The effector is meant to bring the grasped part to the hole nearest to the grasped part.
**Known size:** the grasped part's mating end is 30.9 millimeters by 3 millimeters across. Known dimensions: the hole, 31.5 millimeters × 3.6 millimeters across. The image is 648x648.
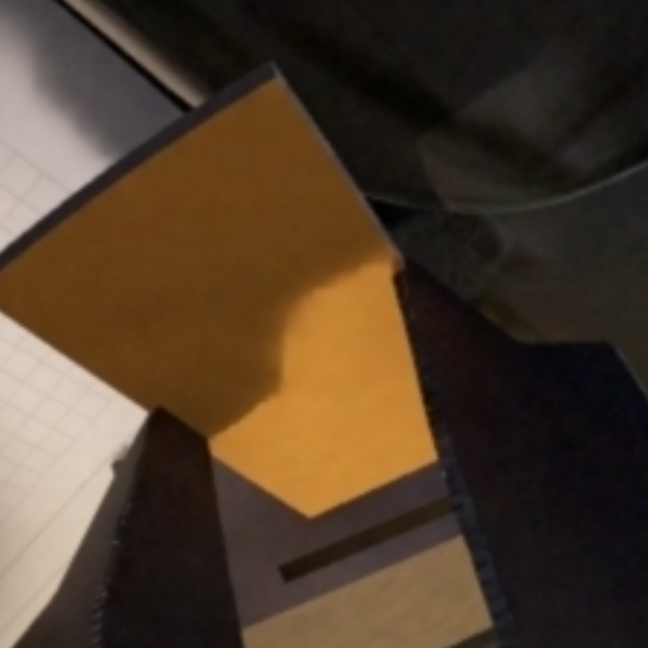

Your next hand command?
Tilt the grasped part's tail end 22° right and 15° away from the camera, pivoting on its leading end. Roll it 13° counterclockwise, as seen from its tail end. Shift the grasped part 5.5 mm left and 2.0 mm away from the camera. Then guide it straight in.
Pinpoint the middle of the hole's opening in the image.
(371, 537)
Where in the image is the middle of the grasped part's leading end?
(404, 467)
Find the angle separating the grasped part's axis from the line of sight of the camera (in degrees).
33°
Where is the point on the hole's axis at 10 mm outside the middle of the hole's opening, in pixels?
(368, 497)
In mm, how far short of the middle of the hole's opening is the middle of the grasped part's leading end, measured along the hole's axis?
18.5 mm
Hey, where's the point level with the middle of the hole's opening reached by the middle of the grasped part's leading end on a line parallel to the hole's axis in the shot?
(407, 544)
